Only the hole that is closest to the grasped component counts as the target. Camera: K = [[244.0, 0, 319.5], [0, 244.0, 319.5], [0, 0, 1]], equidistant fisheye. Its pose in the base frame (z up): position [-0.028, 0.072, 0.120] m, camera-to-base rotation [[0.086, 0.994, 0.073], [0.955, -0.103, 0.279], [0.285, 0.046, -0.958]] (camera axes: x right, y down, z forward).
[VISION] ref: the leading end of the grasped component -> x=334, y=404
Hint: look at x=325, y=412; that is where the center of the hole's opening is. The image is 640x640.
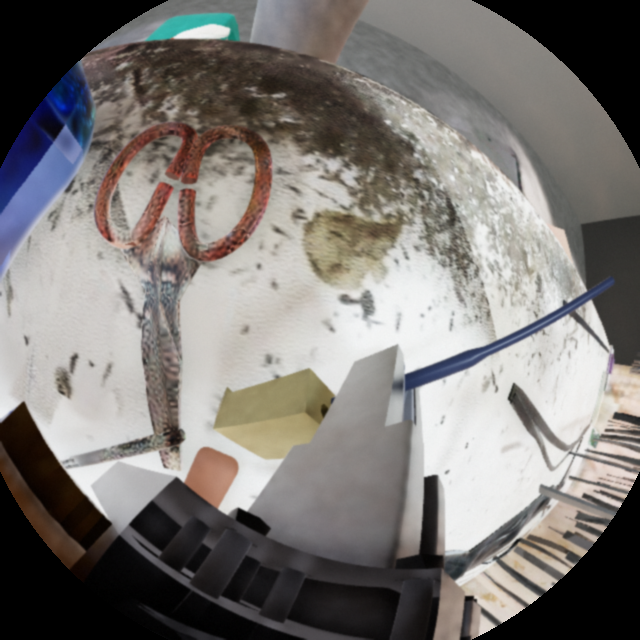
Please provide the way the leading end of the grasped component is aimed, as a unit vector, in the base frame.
[0.36, -0.68, -0.64]
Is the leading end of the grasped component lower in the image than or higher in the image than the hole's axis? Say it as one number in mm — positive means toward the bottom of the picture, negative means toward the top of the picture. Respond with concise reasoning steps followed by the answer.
Leading end at x=334, y=404, hole at x=325, y=412
Gap along the axis ≈ 5.4 mm
Pushed straight in, it lands at x=321, y=407
Its miss has a component of 5.7 px toward the top of the picture
Scale that way ≈ 2.78 px/mm
Offset = 5.7 / 2.78 = 2.1 mm
So: -2.1
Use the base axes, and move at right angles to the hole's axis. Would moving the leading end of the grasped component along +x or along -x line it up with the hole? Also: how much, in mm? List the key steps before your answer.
Move toward the bottom of the picture ≈ 2.1 mm, along [0.89, 0.03, 0.45]
Move to the far side ≈ 2.2 mm, along [0.32, 0.65, -0.69]
x: 2.1 × 0.89 + 2.2 × 0.32 = 2.6 mm
So: +x, 2.6 mm
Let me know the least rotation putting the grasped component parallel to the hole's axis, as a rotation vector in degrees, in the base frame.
[-6, 0, -3]
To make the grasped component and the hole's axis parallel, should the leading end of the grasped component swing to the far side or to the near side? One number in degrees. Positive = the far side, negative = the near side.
-7
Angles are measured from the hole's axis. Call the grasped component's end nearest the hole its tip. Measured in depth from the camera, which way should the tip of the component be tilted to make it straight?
Toward the camera
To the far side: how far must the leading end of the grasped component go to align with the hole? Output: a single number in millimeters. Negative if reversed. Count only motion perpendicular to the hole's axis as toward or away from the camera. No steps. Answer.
2.2
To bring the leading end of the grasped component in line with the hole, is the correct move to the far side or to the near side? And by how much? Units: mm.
far side, 2.2 mm
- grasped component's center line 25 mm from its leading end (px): x=404, y=382
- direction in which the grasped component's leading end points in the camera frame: [-0.80, 0.39, 0.45]
